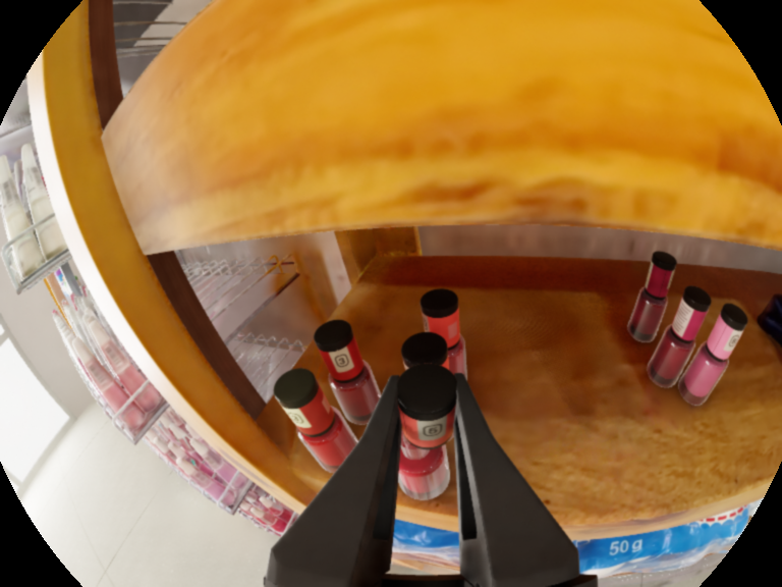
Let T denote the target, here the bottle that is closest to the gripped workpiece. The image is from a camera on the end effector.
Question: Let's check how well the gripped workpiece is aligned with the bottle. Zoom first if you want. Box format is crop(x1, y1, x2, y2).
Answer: crop(370, 360, 500, 490)
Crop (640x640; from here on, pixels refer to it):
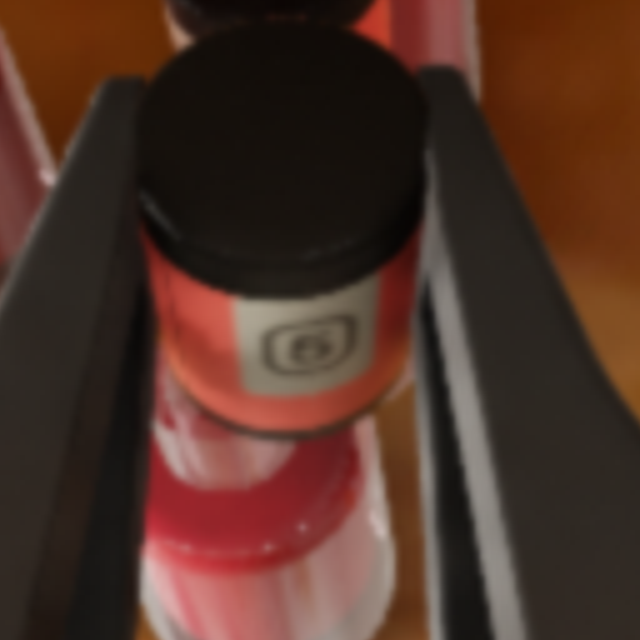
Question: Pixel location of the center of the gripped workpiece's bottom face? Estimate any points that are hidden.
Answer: x=288, y=331
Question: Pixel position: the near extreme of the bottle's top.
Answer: x=225, y=439
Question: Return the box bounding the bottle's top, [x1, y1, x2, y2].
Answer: [140, 316, 285, 440]
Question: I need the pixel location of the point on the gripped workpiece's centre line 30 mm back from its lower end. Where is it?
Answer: x=280, y=143
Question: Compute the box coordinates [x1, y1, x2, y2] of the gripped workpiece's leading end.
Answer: [165, 229, 411, 441]
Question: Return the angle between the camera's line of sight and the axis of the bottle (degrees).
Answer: 30°
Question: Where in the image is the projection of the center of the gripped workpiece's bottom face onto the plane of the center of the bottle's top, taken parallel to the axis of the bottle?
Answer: x=292, y=353
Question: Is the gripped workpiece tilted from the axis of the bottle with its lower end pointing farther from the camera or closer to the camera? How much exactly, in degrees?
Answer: farther, 4°
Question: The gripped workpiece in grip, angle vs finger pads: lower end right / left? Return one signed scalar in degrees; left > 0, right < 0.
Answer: 0
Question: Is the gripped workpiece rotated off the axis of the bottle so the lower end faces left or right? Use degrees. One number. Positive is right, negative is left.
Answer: -3
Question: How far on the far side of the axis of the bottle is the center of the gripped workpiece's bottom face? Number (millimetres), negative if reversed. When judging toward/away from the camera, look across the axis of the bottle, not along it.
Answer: 0.6
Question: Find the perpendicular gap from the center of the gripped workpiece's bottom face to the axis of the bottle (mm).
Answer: 7.4 mm
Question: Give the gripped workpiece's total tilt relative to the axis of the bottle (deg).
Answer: 6°
